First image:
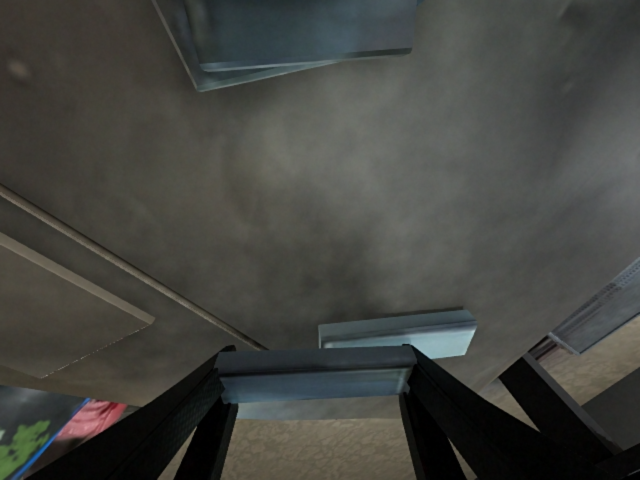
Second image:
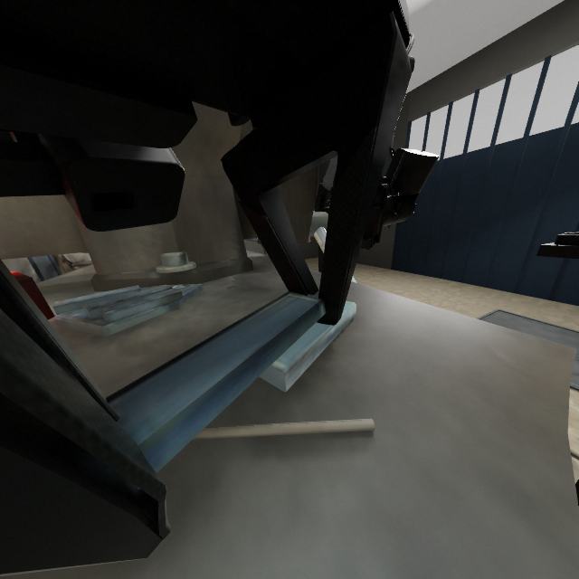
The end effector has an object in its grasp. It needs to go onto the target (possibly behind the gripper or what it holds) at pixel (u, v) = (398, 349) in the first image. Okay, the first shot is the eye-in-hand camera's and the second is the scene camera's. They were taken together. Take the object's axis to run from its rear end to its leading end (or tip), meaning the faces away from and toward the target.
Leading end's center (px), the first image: [316, 365]
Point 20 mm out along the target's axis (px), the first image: [424, 405]
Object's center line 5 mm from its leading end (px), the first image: [317, 379]
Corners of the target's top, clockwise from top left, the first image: [320, 340], [479, 321], [464, 356], [320, 375]
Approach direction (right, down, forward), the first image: [-0.13, -0.49, 0.86]
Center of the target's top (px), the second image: [309, 321]
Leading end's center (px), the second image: [250, 352]
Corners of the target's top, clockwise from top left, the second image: [239, 349], [321, 296], [357, 303], [285, 374]
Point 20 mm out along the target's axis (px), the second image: [308, 275]
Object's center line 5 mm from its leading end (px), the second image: [247, 338]
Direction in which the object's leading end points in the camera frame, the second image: [0.11, 0.93, 0.36]
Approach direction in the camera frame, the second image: [0.05, 0.95, 0.31]
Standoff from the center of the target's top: 3.6 mm
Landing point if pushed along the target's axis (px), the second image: [251, 362]
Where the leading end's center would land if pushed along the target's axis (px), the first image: [315, 356]
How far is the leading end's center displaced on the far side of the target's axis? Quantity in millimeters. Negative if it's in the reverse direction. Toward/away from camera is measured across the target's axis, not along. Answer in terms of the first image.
-9.2
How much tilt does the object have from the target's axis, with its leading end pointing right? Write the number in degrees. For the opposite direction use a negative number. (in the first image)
4.1
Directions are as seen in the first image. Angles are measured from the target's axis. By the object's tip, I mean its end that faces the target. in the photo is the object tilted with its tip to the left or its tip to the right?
right
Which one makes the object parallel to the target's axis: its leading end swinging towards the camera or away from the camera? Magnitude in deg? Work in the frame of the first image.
1.6° towards
